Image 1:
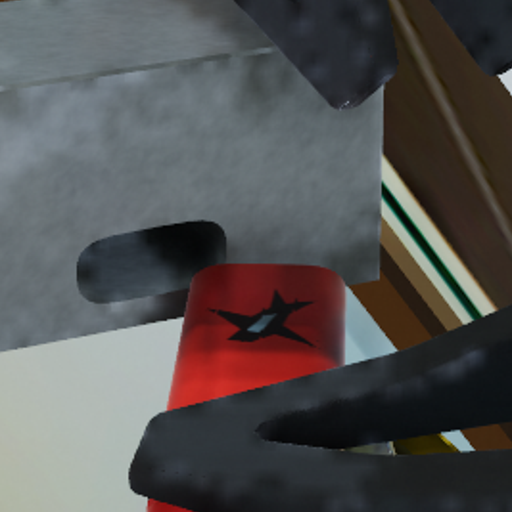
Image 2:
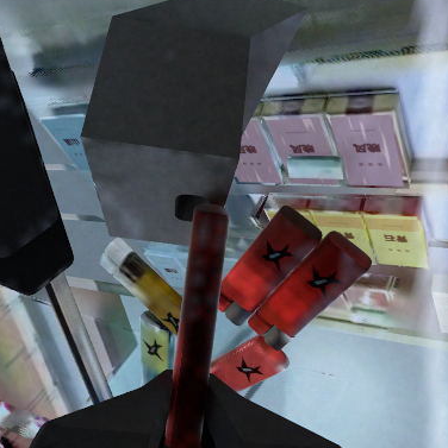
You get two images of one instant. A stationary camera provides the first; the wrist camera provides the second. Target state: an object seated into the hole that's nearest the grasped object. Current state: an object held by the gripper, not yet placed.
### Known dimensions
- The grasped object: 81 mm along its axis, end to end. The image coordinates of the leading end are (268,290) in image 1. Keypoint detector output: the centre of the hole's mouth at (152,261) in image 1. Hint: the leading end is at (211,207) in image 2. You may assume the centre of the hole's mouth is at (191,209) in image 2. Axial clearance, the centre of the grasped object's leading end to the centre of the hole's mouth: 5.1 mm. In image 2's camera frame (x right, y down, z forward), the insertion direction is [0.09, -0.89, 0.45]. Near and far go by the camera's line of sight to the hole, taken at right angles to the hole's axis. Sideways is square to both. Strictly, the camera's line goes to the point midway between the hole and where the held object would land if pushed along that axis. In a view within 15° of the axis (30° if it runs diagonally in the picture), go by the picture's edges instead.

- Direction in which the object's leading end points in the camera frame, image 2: [0.13, -0.99, -0.01]
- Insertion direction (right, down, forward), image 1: [-0.38, -0.34, 0.86]
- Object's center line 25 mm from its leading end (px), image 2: (200,292)

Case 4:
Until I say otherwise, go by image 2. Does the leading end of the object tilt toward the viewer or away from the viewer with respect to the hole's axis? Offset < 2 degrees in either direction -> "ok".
Toward

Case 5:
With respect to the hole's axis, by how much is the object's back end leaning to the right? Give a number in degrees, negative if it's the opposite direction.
-0.2

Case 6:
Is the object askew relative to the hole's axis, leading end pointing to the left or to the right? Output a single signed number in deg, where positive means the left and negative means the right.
-0.2
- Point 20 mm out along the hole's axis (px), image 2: (183,269)

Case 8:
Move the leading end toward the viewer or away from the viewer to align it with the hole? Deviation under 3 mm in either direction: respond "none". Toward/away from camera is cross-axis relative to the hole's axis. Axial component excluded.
Away

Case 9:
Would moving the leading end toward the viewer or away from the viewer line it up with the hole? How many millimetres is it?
16.4 mm away
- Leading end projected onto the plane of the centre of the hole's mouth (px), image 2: (213,191)
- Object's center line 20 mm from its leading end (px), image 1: (262,349)
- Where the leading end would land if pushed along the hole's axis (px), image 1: (254,277)
